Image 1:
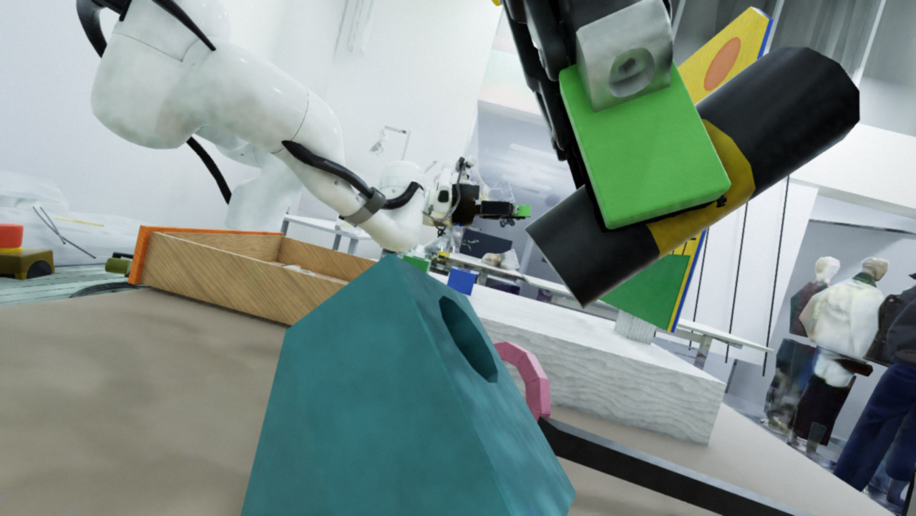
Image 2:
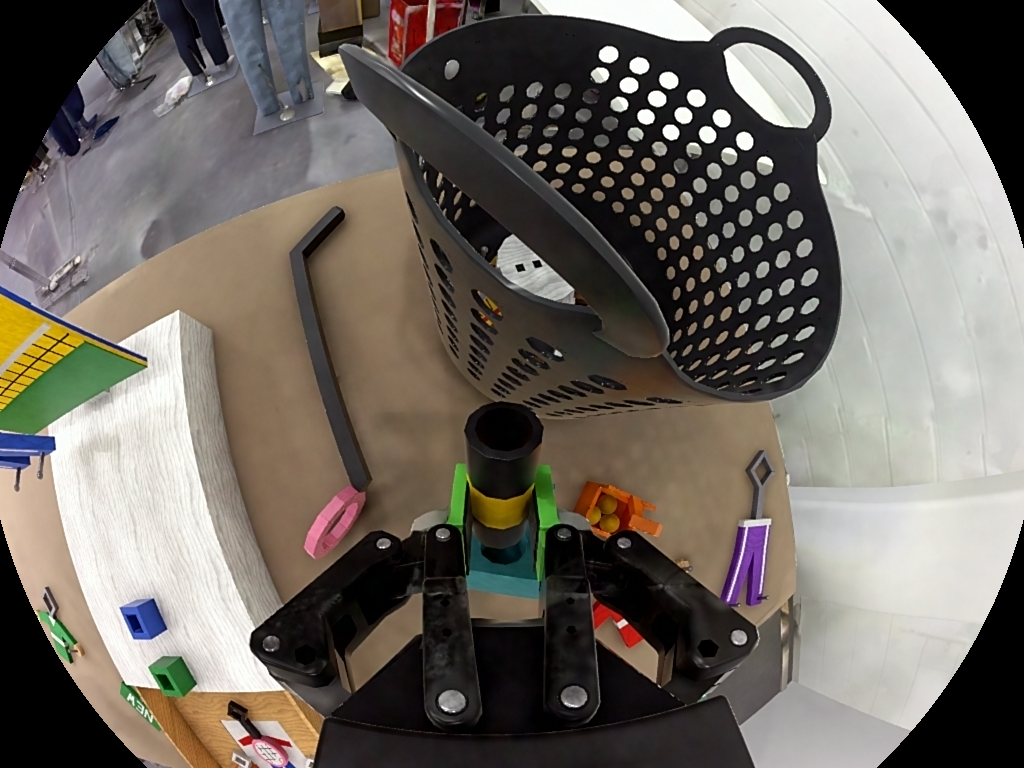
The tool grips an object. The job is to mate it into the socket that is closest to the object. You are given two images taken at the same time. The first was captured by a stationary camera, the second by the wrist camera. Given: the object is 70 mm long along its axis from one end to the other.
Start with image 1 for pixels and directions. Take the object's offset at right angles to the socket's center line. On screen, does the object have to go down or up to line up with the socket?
Down

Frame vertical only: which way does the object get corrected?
Toward the bottom

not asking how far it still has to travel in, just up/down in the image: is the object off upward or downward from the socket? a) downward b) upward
b

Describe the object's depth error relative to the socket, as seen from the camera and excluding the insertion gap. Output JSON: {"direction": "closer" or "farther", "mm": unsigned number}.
{"direction": "farther", "mm": 3.4}
